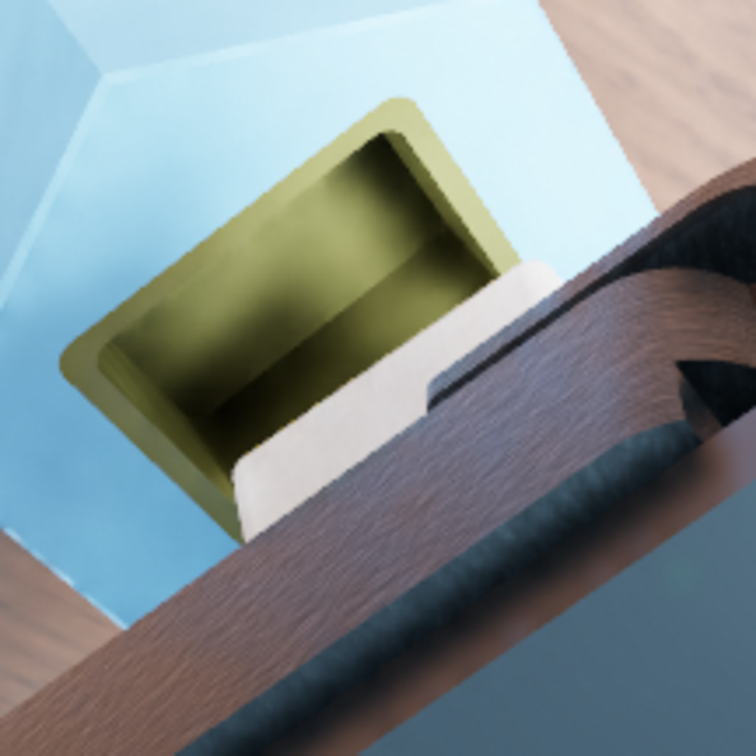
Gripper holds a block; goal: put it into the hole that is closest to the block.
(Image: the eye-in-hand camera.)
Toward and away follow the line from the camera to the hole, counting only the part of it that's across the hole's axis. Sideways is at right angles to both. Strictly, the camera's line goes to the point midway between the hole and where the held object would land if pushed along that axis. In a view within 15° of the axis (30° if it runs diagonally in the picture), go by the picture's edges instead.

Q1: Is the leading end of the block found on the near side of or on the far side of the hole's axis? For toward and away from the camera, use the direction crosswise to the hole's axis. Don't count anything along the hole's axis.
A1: far side

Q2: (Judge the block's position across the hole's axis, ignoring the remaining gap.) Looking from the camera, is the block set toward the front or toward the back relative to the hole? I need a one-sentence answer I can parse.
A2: It is set toward the back.

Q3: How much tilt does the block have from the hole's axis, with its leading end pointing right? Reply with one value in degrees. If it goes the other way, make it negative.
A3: 12

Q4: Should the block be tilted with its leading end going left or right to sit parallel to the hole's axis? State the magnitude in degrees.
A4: left, 12°

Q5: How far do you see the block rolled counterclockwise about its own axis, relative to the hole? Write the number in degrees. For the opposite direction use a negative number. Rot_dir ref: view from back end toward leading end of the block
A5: 6

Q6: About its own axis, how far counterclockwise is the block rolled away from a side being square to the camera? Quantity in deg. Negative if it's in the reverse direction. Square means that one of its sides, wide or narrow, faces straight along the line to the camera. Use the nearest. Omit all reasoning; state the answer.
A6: 20

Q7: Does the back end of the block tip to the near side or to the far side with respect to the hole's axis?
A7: near side

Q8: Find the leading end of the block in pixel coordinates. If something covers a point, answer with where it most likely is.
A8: (486, 471)

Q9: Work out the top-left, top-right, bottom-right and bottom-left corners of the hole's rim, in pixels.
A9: (86, 358), (393, 120), (541, 333), (274, 543)

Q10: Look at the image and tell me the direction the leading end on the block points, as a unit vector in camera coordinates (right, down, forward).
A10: [-0.27, -0.61, 0.74]

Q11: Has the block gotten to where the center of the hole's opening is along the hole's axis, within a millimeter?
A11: no

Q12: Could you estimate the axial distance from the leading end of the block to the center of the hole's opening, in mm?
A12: 20 mm

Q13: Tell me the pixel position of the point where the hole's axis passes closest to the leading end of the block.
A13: (438, 487)

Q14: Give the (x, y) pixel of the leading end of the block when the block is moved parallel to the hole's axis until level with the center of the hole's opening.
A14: (376, 332)
